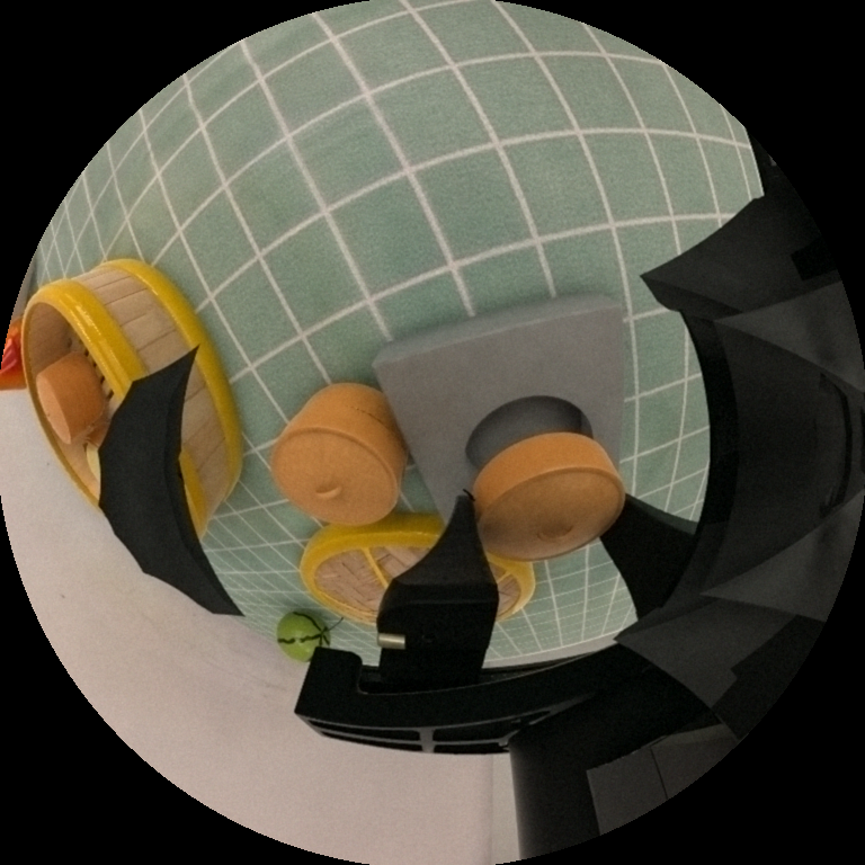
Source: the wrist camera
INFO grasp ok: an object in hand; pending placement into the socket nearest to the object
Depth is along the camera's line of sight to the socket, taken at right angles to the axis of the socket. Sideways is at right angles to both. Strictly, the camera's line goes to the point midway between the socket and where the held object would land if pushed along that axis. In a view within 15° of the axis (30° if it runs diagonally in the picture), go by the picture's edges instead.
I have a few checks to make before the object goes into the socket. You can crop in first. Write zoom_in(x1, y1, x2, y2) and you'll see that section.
zoom_in(380, 310, 630, 560)
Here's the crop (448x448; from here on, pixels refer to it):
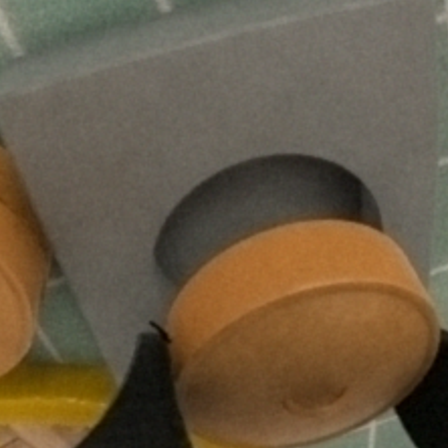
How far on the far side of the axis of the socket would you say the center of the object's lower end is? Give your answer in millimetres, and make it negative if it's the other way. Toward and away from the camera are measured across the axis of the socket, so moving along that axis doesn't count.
+3.9
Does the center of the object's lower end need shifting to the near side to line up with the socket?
Yes
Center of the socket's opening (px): [271, 261]
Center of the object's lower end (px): [293, 323]
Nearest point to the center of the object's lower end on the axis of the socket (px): [288, 313]
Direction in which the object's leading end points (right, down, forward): [0.02, -0.61, 0.80]
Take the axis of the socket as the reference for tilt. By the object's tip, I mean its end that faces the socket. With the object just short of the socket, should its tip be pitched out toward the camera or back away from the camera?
Back away from the camera
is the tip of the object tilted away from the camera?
no
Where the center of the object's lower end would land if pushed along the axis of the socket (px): [276, 271]
